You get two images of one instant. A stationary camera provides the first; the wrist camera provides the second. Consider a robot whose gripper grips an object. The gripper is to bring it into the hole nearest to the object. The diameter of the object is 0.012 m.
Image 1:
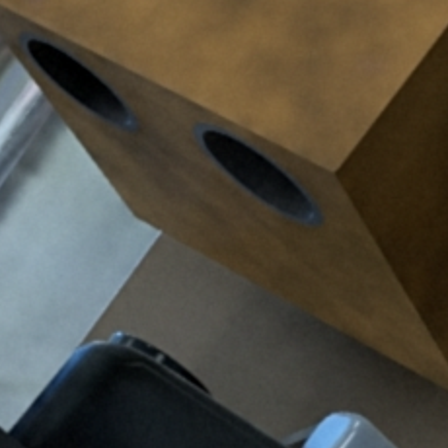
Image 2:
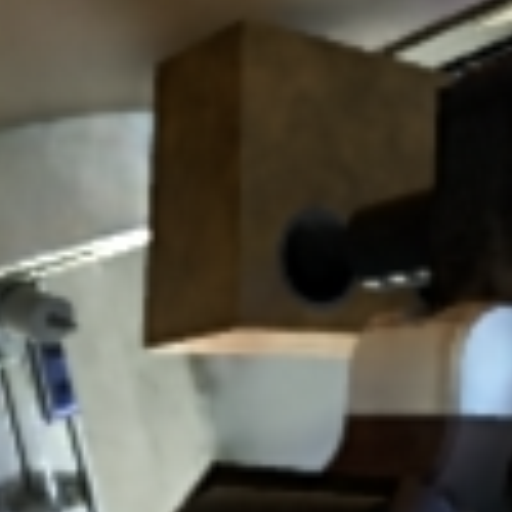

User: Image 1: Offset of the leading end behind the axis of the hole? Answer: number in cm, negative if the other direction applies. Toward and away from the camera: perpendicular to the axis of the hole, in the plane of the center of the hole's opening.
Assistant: -0.62
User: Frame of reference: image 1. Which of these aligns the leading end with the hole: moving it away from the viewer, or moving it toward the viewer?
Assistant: Away
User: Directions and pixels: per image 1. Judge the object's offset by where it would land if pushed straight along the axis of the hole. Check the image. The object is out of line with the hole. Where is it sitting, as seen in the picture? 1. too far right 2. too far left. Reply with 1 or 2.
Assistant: 1
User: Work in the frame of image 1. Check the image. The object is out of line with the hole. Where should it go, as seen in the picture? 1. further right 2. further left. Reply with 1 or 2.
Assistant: 2
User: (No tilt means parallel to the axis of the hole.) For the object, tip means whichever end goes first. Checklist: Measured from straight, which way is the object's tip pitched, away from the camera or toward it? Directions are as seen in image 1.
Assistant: The tip is pitched 3.8° away from the camera.
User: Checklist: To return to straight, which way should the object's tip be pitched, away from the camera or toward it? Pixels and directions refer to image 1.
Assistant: The tip should be pitched 3.8° toward the camera.
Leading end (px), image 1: (166, 370)
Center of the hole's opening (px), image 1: (257, 175)
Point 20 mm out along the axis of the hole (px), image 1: (134, 334)
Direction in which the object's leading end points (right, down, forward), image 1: [0.57, -0.78, 0.27]
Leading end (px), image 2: (378, 245)
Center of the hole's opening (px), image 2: (320, 258)
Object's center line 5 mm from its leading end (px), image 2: (401, 240)
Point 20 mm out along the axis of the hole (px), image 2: (408, 234)
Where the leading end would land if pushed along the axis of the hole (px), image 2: (281, 271)
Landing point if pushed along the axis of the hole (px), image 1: (304, 190)
